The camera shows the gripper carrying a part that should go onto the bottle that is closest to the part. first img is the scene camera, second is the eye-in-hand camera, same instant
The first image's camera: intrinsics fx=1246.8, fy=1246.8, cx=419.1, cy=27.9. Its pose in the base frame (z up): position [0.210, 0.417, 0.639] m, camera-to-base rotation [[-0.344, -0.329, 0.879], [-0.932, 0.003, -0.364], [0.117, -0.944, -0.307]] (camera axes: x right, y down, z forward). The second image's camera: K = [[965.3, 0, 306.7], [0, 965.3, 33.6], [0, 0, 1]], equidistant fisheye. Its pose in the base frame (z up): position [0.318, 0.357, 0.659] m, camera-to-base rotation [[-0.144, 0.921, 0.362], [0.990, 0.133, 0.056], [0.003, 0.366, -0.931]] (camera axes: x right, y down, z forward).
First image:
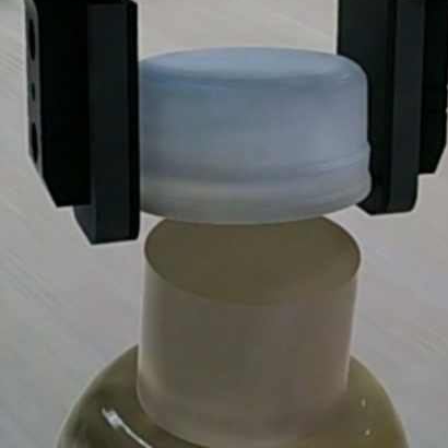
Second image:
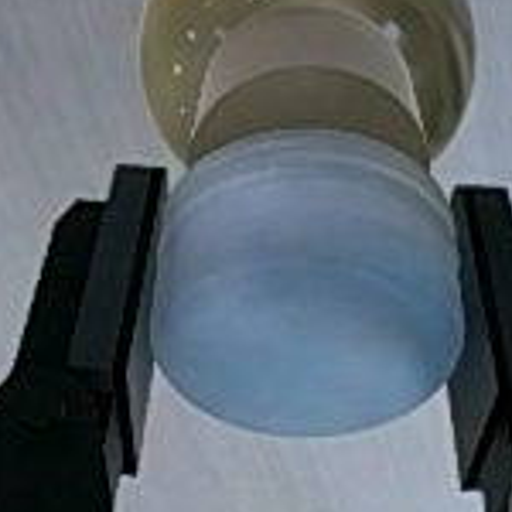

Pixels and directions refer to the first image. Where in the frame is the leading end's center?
(246, 188)
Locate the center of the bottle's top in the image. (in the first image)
(254, 248)
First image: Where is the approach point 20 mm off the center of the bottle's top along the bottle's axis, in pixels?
(263, 136)
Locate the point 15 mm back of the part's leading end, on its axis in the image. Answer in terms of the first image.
(246, 99)
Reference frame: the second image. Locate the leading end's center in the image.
(306, 241)
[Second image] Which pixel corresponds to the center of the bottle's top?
(308, 178)
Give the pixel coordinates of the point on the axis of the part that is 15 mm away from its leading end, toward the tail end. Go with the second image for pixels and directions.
(307, 325)
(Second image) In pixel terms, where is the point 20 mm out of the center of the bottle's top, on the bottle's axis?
(308, 257)
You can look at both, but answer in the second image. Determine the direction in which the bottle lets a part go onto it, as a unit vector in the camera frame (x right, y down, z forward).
[0.00, -0.37, 0.93]
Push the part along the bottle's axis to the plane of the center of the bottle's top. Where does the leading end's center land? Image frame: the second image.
(306, 211)
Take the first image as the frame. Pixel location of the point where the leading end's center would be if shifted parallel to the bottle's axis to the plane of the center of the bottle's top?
(242, 232)
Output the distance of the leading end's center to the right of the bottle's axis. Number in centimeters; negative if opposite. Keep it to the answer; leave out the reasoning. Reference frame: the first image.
-0.20
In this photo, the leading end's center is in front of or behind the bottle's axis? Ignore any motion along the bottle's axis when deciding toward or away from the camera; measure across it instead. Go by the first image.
Behind
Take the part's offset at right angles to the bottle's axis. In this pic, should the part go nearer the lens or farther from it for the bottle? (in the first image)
Nearer
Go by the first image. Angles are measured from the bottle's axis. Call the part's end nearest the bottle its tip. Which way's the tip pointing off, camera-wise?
Toward the camera.
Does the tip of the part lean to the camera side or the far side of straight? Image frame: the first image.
It leans to the camera side, by 11°.
